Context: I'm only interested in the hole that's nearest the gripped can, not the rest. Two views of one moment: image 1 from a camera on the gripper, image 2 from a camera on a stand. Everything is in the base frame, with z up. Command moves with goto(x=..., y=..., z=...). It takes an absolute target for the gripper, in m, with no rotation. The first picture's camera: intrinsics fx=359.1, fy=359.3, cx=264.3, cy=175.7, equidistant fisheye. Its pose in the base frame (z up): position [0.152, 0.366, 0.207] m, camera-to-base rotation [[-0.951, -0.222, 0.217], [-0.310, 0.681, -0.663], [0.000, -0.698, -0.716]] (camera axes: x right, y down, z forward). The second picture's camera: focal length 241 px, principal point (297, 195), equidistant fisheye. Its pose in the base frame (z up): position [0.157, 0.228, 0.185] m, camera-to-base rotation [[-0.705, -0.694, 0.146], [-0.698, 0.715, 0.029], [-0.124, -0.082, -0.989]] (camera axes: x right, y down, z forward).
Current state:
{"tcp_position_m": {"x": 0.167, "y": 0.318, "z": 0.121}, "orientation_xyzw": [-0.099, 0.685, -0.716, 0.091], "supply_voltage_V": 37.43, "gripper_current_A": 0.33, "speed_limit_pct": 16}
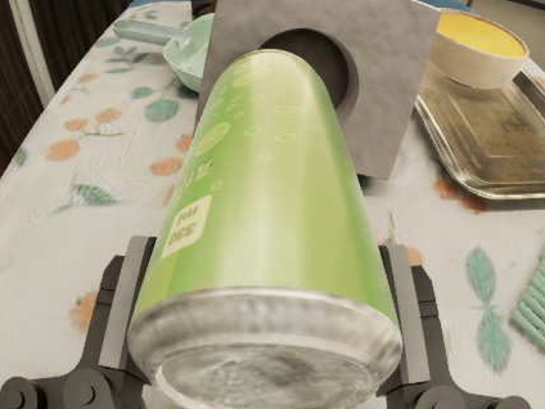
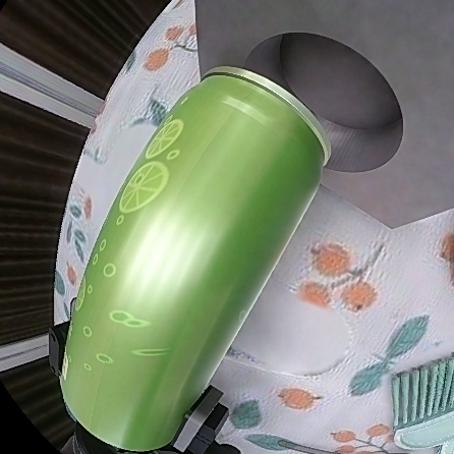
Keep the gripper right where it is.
goto(x=0.167, y=0.318, z=0.121)
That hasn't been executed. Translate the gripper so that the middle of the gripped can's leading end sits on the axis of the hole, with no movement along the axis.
goto(x=0.151, y=0.310, z=0.128)
